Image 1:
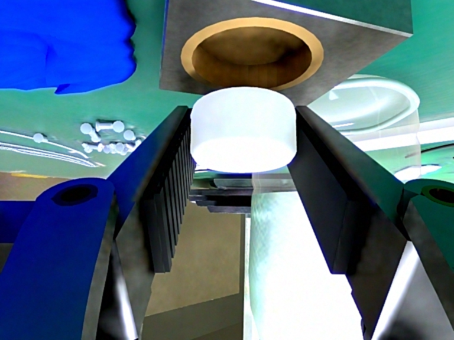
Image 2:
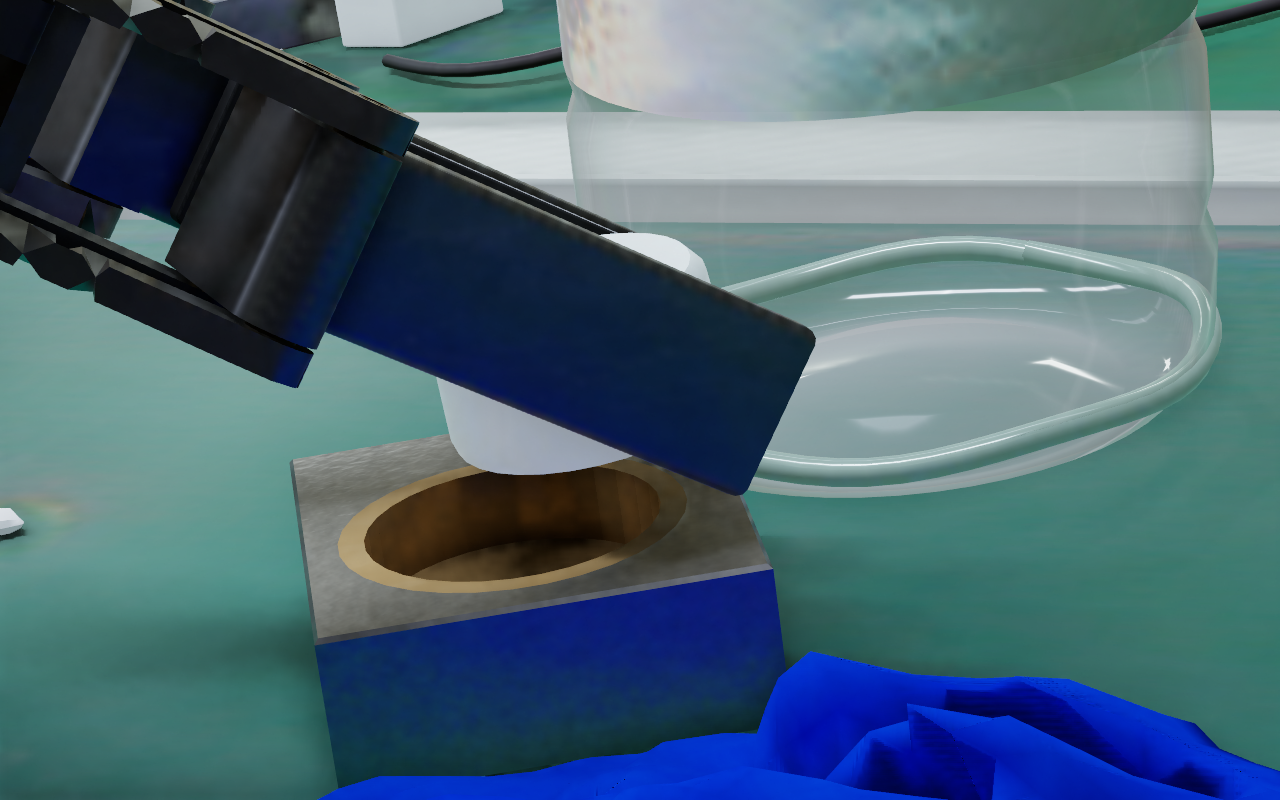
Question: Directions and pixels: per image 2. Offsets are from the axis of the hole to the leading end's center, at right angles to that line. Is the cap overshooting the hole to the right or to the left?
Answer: right
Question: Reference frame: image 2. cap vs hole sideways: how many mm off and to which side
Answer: 12 mm, right
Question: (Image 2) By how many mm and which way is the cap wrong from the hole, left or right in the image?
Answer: 12 mm right
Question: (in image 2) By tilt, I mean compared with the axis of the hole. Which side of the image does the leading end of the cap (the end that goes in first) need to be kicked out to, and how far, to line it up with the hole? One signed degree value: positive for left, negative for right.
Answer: 6°
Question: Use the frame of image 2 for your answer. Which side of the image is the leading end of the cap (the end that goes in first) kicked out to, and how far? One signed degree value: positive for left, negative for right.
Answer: -6°
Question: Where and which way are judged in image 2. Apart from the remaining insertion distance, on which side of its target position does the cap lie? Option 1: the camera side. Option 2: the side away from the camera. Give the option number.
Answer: 2
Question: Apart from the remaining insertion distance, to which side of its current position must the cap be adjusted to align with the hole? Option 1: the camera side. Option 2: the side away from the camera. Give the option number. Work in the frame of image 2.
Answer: 1
